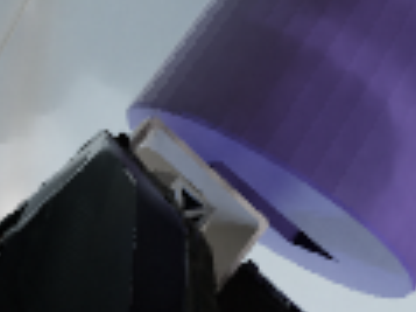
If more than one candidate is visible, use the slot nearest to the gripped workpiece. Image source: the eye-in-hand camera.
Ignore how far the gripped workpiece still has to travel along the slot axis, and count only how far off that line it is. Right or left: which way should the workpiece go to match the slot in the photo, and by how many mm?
Right, 10.7 mm
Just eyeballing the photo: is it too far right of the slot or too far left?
It's too far left.
